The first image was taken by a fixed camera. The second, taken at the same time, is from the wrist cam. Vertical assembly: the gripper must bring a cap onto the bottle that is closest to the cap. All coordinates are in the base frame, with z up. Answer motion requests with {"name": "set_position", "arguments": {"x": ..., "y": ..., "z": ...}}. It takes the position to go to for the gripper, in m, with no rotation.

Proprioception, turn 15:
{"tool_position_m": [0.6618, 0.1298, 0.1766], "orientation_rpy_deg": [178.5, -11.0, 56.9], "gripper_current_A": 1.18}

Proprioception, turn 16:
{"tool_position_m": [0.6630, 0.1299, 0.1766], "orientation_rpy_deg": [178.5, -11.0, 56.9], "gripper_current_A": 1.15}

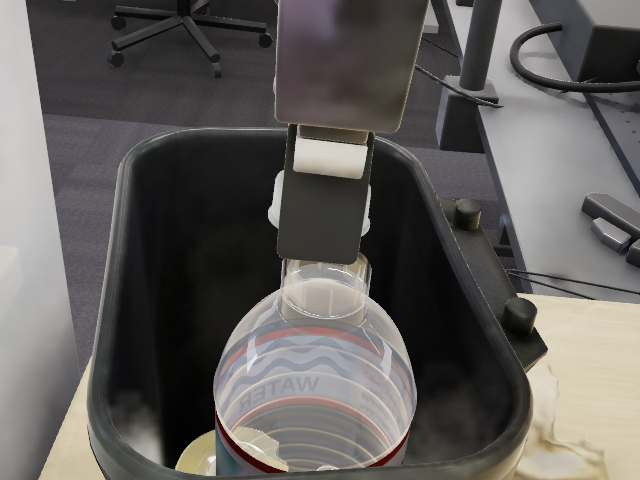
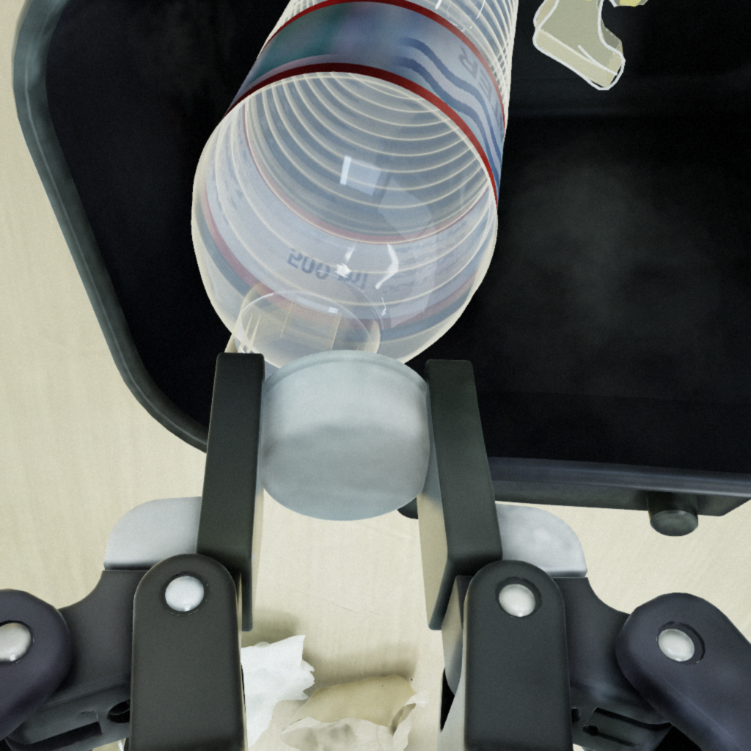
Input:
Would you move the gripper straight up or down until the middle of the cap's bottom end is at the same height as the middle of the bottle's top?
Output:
{"name": "set_position", "arguments": {"x": 0.6630, "y": 0.1299, "z": 0.1683}}
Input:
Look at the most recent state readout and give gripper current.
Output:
1.15 A
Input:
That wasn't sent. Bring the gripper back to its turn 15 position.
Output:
{"name": "set_position", "arguments": {"x": 0.6618, "y": 0.1298, "z": 0.1766}}
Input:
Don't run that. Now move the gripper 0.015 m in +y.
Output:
{"name": "set_position", "arguments": {"x": 0.6630, "y": 0.1449, "z": 0.1766}}
